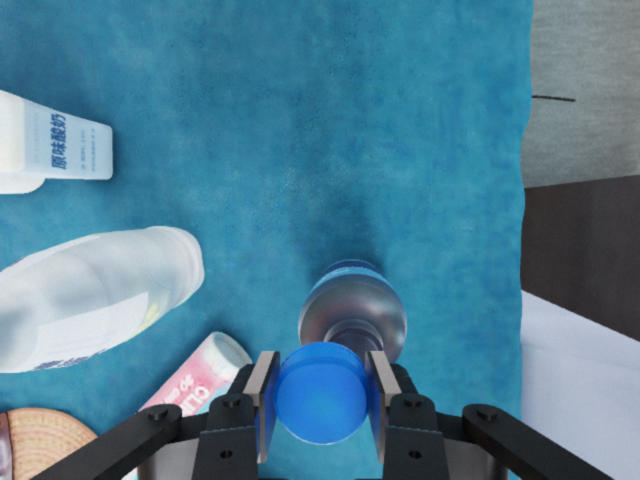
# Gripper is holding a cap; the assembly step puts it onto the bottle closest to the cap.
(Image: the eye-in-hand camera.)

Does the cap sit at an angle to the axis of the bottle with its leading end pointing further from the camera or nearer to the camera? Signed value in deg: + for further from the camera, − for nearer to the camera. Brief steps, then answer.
If it were straight, the cap would be seen about 25° from end-on
It's seen about 26° from end-on
Its tail end leans 26 - 25 = 1° further from the camera, so its leading end points nearer to the camera
Final answer: -1

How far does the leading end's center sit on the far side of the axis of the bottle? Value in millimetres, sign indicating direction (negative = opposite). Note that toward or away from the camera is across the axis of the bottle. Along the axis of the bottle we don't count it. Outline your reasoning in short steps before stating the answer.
Leading end at [322, 382], bottle at [353, 359]
Gap along the axis ≈ 27.2 mm
Pushed straight on, it lands at [325, 355]
Its miss has a component of 3.2 px nearer to the camera
Scale that way ≈ 2.14 px/mm
Offset = 3.2 / 2.14 = 1.5 mm
Final answer: -1.5

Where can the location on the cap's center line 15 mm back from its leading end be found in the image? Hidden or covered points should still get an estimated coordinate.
[322, 402]

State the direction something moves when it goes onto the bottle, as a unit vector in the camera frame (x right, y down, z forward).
[0.06, -0.08, 1.00]
